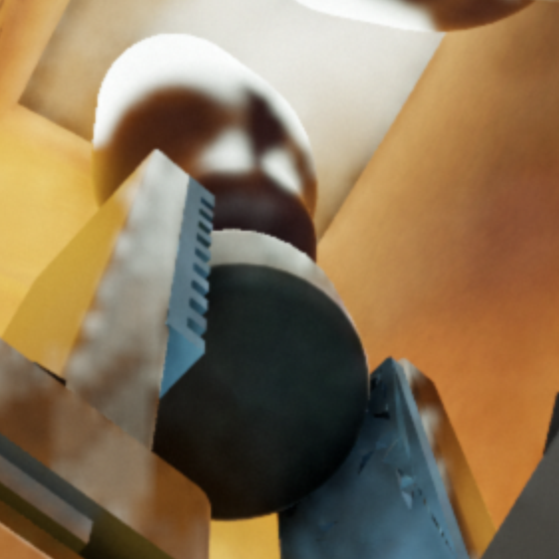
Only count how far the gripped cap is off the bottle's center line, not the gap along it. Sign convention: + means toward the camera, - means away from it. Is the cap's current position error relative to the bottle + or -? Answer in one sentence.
The error is -.
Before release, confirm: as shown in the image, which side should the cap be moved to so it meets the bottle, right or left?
Right
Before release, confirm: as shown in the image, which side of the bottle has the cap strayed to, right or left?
Left
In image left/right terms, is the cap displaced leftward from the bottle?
Yes
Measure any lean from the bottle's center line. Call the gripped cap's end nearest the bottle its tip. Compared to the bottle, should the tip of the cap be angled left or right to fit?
Left.
